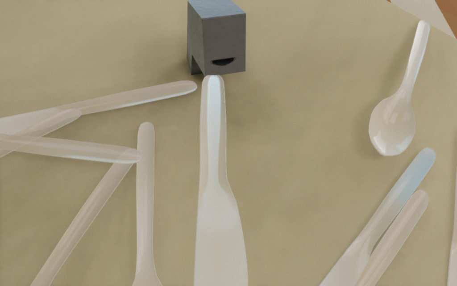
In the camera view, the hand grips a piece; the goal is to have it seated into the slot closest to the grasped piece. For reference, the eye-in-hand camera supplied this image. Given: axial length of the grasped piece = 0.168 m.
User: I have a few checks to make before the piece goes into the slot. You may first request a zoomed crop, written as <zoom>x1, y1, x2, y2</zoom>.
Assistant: <zoom>170, 10, 290, 130</zoom>
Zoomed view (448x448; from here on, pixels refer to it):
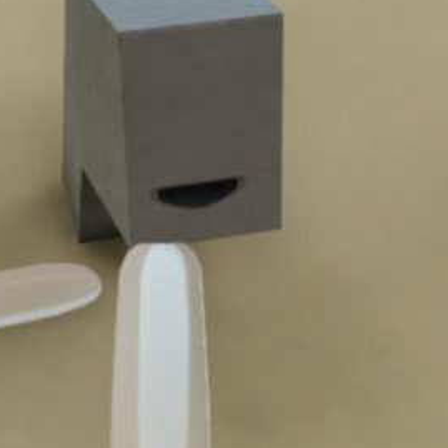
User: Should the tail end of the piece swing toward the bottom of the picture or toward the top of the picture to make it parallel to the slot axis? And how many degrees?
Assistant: up, 1.4 degrees
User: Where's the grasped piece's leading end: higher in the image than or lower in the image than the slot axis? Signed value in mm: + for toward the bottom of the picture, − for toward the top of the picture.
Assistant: 2.3
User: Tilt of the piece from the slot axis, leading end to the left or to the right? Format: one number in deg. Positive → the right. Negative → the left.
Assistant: 14.8
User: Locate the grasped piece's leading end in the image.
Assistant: (160, 244)
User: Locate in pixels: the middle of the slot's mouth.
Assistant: (198, 195)
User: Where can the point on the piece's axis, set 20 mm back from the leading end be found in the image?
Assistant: (161, 310)
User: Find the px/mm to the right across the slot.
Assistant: 6.2
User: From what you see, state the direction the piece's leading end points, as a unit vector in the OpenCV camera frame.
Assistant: [-0.04, -0.60, 0.80]
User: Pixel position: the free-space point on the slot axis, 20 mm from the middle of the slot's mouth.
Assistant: (237, 249)
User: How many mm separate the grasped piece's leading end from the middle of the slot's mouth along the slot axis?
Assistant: 10.3 mm
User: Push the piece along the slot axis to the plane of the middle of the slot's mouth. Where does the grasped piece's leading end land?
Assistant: (142, 216)
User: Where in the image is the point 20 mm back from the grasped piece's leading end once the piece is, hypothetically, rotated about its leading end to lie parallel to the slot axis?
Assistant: (198, 304)
